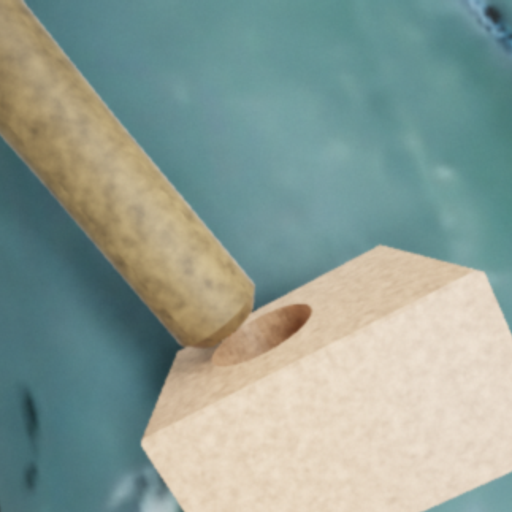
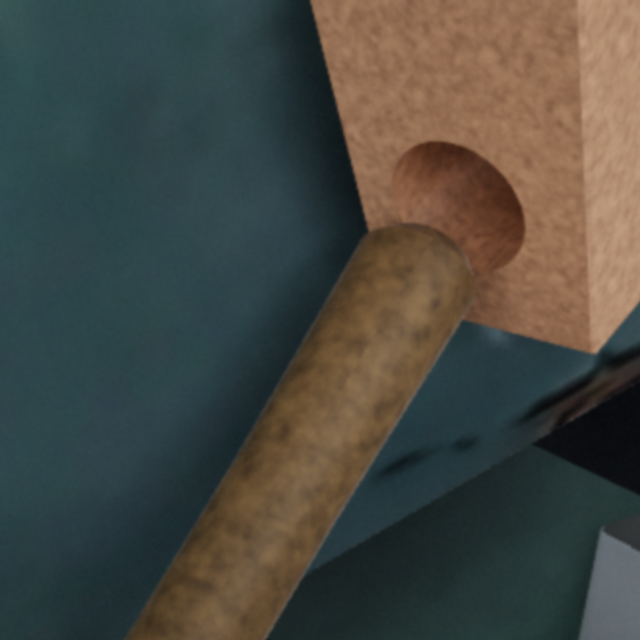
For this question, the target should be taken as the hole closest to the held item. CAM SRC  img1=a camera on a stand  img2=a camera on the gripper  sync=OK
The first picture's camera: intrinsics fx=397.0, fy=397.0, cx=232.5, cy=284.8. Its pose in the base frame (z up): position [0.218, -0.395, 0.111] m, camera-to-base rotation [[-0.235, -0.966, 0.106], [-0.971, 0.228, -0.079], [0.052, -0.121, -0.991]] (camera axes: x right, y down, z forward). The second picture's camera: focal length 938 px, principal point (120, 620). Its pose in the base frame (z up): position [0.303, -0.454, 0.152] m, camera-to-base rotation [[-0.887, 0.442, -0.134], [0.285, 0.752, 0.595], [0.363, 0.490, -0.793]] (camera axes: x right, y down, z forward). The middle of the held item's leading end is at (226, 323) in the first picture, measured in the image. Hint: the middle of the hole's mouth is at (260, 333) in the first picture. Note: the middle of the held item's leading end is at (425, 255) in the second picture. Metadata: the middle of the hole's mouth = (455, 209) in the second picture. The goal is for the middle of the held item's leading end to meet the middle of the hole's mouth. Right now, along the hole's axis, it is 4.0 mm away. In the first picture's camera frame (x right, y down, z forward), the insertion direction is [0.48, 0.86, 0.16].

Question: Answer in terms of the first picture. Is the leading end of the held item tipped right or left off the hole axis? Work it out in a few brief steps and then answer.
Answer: Leading end at (226, 323)
50 mm back along its center line: (45, 112)
If it were straight, that would be at (92, 90)
The difference has a component of 49.5 px left
At about 5.69 px/mm, that's 49.5 / 5.69 = 8.7 mm
Its rear end leans asin(8.7 / 50) = 10° that way, so its leading end points right
Answer: Right

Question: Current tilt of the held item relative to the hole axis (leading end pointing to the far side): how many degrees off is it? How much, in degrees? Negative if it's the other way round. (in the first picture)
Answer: 4

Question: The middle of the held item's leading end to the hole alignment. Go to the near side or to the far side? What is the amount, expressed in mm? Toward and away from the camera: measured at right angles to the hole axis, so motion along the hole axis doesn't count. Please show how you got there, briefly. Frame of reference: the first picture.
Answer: The first picture: leading end at (226, 323), hole at (260, 333)
The second picture: leading end at (425, 255), hole at (455, 209)
Let g be the gap along the axis, d the offset away from the first picture's camera, and s the offset to the right in the first picture
s ≈ -5.0 mm
In the first picture it looks 5.0 mm out along the axis: 0.95 g + 0.3 d + 0.01 s = 5.0
In the second picture it looks 1.2 mm across the axis (right is positive): -0.66 d - 0.76 s = 1.2
Solving: g = 4.1 mm, d = 3.9 mm
Answer: Near side, 3.9 mm
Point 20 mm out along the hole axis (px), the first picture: (209, 242)
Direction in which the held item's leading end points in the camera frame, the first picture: [0.62, 0.75, 0.24]
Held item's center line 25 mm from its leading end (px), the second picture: (342, 394)
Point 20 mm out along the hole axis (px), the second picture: (370, 306)
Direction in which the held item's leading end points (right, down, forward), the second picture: [0.52, -0.85, 0.08]
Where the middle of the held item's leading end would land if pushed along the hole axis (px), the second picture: (441, 237)
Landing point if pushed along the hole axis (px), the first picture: (235, 340)

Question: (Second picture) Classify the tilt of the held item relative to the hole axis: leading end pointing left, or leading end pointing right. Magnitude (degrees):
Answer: Left, 10°

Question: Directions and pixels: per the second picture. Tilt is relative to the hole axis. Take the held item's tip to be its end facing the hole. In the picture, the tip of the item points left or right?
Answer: left
